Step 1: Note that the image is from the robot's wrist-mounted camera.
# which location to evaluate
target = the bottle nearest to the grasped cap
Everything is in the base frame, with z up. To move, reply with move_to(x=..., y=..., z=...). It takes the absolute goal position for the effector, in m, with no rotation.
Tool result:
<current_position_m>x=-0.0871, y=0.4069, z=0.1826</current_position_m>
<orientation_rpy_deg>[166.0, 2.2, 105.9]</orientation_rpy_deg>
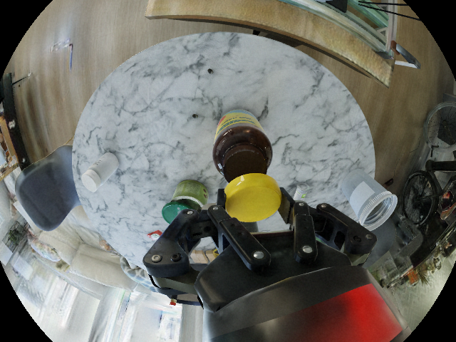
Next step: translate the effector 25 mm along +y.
move_to(x=-0.0871, y=0.4319, z=0.1826)
